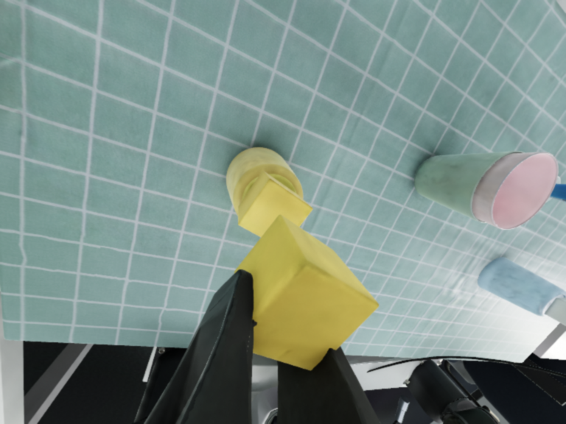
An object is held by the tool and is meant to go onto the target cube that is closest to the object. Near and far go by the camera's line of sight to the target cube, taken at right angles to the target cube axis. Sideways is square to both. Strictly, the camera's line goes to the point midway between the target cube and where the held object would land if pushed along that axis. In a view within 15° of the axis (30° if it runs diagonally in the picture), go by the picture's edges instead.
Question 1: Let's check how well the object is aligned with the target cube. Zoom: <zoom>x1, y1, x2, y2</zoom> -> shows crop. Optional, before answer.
<zoom>140, 120, 400, 380</zoom>
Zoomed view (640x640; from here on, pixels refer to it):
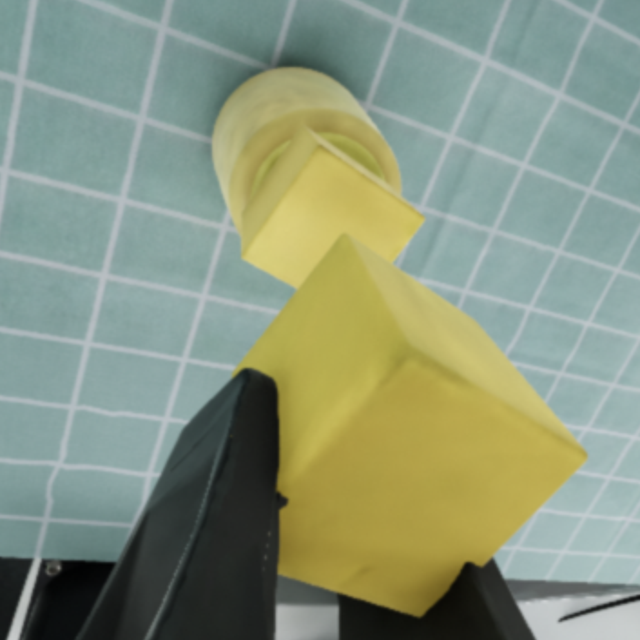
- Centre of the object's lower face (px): (358, 345)
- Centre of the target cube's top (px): (336, 238)
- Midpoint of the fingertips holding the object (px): (330, 444)
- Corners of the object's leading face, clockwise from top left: (342, 229), (476, 320), (370, 440), (229, 373)
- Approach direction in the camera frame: [-0.21, -0.34, 0.92]
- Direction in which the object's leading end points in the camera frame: [-0.21, -0.35, 0.91]
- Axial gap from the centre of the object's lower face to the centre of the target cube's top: 34.2 mm
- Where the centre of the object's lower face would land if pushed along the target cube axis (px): (328, 270)

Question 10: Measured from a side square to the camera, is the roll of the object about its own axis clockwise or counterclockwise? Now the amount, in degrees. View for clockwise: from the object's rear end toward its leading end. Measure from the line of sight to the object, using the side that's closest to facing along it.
34 degrees counterclockwise

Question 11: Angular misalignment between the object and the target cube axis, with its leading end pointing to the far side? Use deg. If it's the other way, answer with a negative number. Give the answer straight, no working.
0

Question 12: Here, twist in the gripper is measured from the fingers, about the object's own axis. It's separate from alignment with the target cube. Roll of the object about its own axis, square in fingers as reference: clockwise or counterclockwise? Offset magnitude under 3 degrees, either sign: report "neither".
neither

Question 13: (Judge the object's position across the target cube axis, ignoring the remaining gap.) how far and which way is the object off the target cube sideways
5.3 mm left

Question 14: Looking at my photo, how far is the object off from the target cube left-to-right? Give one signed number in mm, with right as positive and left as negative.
-5.3 mm

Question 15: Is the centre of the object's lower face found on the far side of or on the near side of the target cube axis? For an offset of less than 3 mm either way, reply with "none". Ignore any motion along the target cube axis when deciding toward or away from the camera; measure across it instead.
Far side
